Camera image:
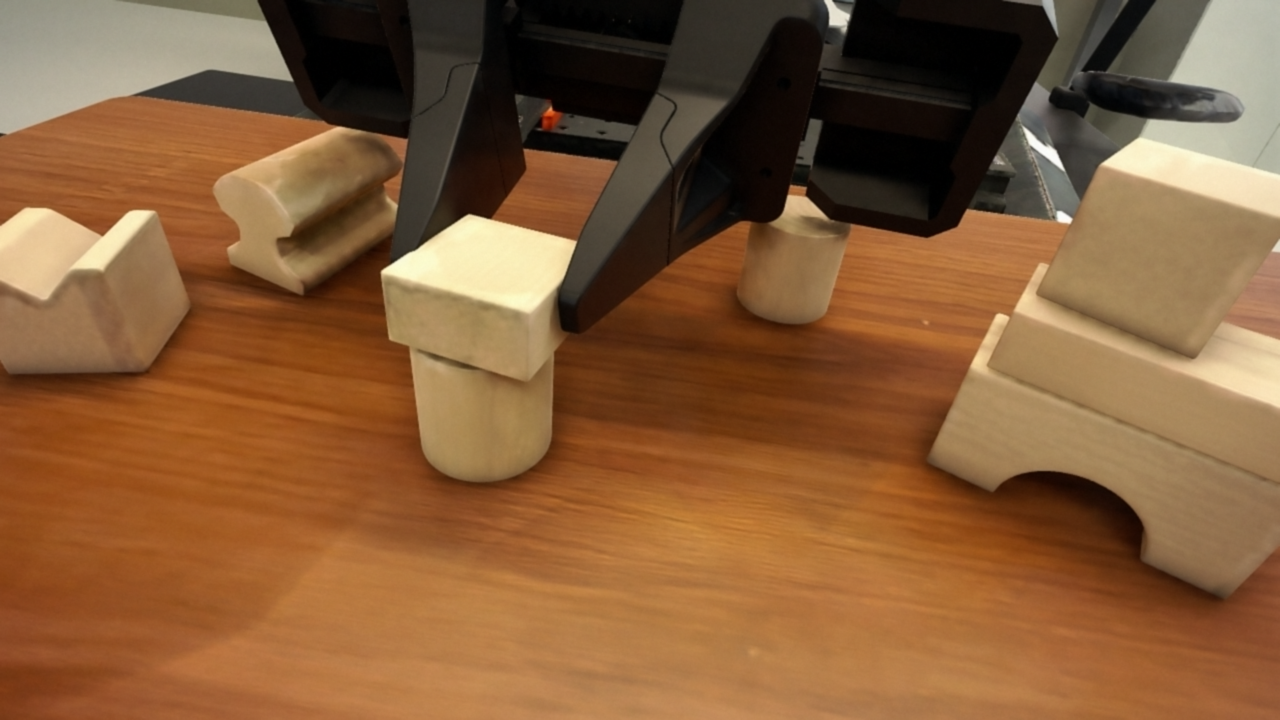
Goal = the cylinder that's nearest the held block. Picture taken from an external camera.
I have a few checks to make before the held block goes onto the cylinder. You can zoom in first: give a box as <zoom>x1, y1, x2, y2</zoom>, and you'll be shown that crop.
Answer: <zoom>380, 180, 660, 460</zoom>
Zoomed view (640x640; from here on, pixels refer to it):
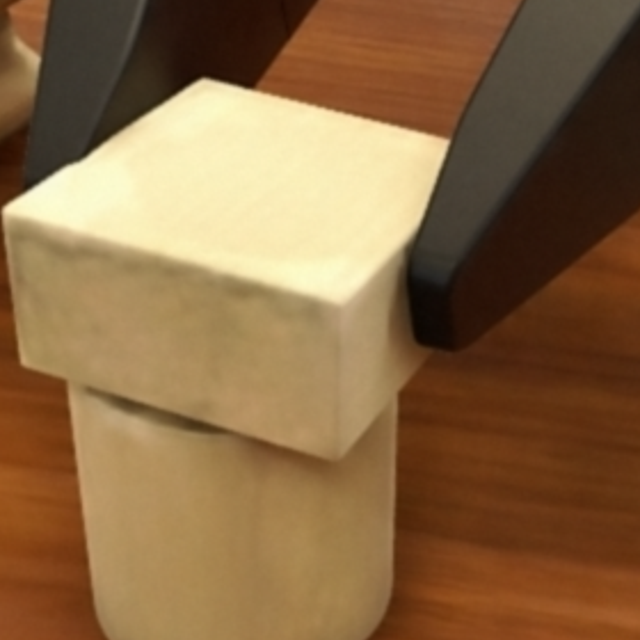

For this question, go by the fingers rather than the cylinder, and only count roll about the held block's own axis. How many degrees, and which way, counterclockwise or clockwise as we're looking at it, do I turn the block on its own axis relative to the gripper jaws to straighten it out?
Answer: 6 degrees counterclockwise

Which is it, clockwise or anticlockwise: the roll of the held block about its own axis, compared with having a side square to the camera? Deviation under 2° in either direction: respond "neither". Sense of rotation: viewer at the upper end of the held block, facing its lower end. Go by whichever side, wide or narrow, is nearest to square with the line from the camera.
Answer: clockwise

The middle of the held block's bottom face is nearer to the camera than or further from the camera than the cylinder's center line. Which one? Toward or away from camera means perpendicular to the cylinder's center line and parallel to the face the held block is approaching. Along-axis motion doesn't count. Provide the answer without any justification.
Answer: nearer

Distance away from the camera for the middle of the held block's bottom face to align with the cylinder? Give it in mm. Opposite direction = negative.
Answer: 3

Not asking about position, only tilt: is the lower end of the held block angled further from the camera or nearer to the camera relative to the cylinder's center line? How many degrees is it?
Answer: 1° nearer

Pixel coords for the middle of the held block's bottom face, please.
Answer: (265, 329)

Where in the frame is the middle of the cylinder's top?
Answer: (234, 334)

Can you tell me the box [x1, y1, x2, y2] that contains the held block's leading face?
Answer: [18, 219, 484, 467]

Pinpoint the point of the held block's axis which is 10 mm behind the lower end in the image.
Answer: (263, 228)

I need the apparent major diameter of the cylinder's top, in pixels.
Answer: 335

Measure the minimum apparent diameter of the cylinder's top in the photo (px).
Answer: 181

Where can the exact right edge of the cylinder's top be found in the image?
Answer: (399, 328)

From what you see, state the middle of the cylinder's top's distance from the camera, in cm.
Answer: 14.2 cm

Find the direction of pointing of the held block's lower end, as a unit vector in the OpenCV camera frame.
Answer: [-0.10, 0.81, 0.57]

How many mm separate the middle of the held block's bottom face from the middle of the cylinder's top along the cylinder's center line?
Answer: 2 mm

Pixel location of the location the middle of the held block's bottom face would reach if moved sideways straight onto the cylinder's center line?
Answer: (233, 314)

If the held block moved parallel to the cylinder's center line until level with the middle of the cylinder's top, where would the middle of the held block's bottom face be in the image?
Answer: (266, 349)

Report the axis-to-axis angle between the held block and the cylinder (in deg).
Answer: 1
